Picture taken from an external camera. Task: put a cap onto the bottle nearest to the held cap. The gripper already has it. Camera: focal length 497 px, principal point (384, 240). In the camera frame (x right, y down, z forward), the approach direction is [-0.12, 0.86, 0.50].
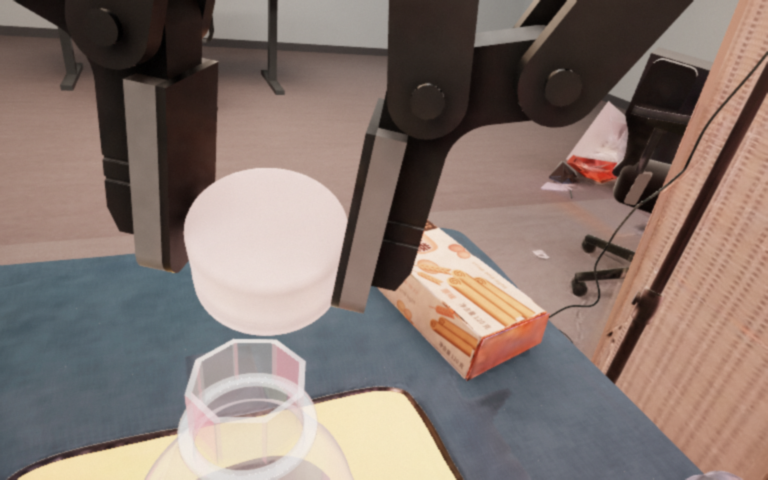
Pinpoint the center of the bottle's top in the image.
(248, 376)
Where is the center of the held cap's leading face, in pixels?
(270, 270)
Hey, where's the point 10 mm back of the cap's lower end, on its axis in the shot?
(269, 243)
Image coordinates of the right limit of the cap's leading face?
(341, 268)
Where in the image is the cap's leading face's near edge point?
(272, 335)
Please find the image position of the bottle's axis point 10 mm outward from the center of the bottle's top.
(247, 342)
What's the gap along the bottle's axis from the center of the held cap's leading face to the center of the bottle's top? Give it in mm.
20.7 mm
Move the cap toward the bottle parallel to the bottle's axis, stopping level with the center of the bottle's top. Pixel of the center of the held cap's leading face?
(269, 341)
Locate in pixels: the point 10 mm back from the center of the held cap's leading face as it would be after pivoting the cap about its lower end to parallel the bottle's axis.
(270, 231)
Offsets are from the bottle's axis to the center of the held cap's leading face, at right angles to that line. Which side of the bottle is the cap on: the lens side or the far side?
the far side
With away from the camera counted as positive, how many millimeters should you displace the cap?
-11.0 mm
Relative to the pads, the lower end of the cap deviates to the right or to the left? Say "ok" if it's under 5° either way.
ok
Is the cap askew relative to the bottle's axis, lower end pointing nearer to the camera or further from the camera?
further
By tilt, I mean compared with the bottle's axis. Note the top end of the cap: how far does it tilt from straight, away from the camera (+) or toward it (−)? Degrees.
-21.1°
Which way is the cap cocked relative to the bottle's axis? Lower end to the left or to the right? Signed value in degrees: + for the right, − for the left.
1.7
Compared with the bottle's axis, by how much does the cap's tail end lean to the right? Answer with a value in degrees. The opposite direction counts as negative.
-1.7
